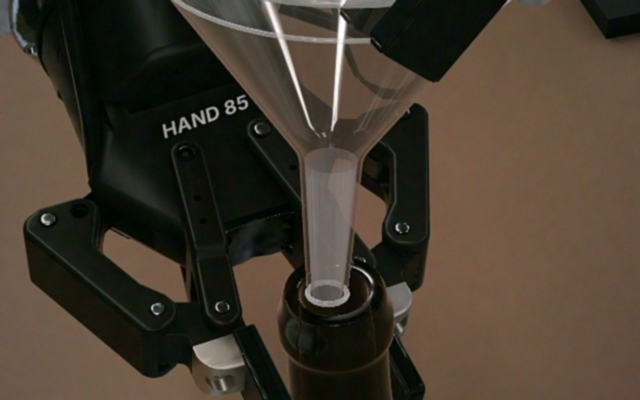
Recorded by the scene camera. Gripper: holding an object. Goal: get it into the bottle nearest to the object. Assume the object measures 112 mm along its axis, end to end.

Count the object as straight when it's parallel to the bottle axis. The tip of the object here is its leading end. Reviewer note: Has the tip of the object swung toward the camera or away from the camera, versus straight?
The tip has swung 10° toward the camera.

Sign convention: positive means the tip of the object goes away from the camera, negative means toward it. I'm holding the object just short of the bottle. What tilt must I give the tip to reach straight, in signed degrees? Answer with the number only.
10

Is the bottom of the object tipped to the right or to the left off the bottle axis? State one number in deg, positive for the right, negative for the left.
-4

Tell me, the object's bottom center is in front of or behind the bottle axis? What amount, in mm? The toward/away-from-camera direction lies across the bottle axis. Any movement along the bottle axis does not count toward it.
In front, 6.5 mm

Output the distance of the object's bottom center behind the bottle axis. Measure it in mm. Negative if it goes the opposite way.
-6.5

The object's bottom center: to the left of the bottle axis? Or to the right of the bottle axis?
Left

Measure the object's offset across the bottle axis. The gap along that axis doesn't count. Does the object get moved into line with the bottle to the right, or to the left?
right
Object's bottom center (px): (327, 295)
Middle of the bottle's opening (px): (333, 289)
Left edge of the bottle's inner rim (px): (297, 291)
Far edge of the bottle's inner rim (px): (332, 264)
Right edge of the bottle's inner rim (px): (369, 287)
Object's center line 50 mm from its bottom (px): (331, 135)
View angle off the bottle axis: 46 degrees
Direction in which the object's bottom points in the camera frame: [-0.02, 0.86, 0.51]
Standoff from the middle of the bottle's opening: 4.0 mm
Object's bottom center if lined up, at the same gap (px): (333, 279)
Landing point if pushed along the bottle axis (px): (327, 306)
